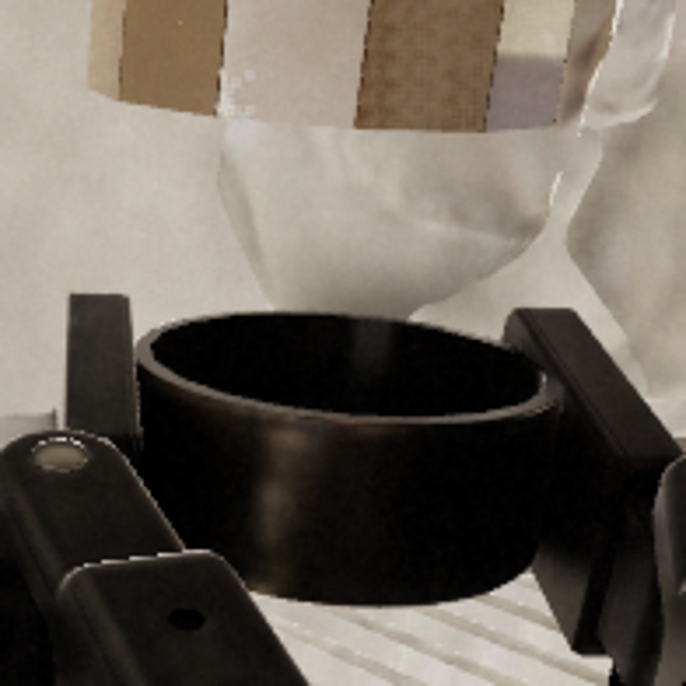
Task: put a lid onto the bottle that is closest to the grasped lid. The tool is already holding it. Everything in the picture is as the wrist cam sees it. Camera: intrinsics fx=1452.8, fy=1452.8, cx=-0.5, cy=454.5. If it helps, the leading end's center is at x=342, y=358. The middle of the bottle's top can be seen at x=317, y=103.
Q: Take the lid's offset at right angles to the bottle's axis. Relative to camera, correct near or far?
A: Near
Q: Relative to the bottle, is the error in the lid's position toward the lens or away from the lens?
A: Away from the lens
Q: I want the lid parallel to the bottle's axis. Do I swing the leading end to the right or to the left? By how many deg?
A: 1° right
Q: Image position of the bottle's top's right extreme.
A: x=558, y=120
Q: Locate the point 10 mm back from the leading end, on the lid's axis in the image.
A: x=332, y=449
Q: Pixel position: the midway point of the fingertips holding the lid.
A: x=302, y=369
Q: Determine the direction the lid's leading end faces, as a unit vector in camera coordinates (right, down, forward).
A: [0.03, -0.94, -0.33]
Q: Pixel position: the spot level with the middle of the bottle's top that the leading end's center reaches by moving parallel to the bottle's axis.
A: x=378, y=87
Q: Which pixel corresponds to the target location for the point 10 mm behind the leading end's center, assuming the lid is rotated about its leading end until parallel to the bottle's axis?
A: x=331, y=449
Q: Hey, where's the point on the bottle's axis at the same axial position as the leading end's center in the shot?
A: x=281, y=416
